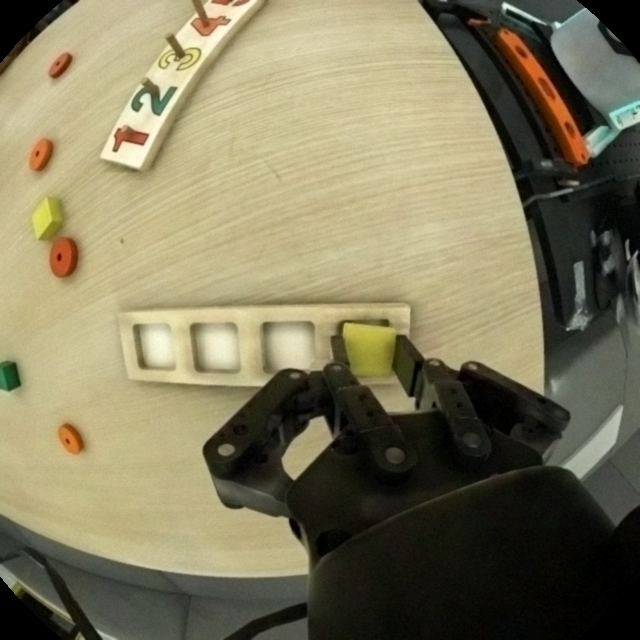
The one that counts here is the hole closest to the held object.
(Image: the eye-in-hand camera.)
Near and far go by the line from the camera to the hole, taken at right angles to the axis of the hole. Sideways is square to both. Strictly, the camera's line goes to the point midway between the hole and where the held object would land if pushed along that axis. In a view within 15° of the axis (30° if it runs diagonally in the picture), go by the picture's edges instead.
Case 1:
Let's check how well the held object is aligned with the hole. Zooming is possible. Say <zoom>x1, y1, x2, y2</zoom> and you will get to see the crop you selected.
<zoom>280, 260, 410, 390</zoom>
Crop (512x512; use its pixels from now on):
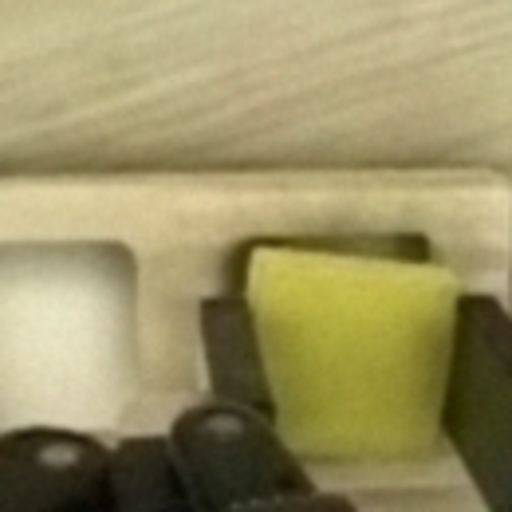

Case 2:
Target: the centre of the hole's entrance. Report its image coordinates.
[337, 341]

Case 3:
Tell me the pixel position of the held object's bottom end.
[336, 345]

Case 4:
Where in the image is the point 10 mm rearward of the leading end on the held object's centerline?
[350, 366]

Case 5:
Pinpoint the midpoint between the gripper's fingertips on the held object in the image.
[342, 350]

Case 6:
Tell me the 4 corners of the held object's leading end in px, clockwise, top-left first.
[252, 244], [447, 265], [414, 438], [225, 423]

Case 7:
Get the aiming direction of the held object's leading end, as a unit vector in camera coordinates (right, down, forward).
[-0.05, -0.22, 0.97]

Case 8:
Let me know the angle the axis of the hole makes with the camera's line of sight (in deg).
18°

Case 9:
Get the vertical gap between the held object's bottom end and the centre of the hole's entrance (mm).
8.6 mm

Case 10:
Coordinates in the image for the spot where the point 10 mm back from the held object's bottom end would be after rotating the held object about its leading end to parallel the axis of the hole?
[347, 363]

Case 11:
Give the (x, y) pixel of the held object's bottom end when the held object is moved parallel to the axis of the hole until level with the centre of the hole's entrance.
[328, 331]

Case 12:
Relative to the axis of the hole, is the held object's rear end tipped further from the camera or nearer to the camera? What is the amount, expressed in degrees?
Further, 4°

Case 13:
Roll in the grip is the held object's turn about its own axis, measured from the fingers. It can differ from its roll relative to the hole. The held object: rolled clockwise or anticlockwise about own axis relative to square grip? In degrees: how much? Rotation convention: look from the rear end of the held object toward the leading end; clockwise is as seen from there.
Clockwise, 7°

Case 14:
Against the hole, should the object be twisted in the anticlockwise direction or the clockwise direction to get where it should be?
anticlockwise

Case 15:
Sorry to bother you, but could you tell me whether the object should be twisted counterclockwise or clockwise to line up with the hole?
Counterclockwise

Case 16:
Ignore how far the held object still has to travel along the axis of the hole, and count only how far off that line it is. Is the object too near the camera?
Yes

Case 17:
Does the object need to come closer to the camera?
No.

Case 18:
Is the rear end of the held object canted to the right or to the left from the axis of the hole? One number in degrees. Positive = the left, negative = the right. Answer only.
-1
